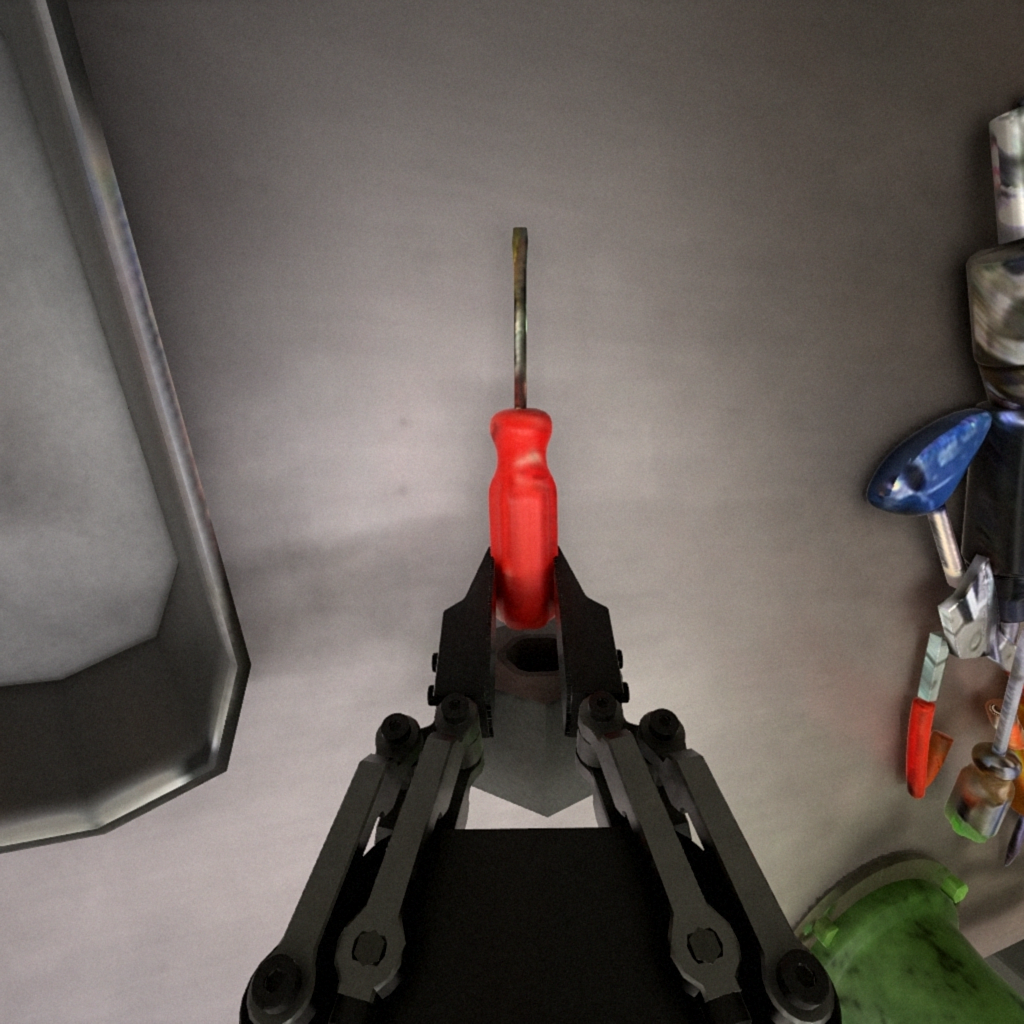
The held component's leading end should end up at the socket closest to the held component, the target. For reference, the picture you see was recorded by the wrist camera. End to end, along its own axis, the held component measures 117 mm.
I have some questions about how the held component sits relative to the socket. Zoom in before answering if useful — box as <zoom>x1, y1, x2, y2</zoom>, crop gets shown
<zoom>320, 370, 680, 730</zoom>
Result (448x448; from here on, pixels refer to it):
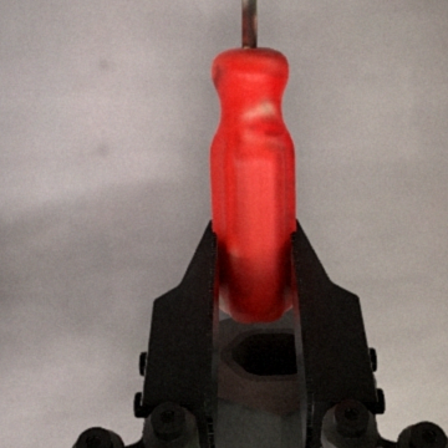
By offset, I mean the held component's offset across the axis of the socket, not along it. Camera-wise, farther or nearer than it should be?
Farther
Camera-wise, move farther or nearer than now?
Nearer
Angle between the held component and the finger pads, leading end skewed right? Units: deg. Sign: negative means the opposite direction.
0
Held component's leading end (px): (256, 313)
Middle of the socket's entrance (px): (273, 353)
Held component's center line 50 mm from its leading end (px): (251, 125)
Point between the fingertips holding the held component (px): (253, 222)
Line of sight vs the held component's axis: 63 deg
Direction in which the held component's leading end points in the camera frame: [0.03, 0.96, 0.27]
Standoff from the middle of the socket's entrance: 8.5 mm
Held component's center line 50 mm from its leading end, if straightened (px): (251, 125)
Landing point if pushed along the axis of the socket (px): (257, 342)
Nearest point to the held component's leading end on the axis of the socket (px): (273, 323)
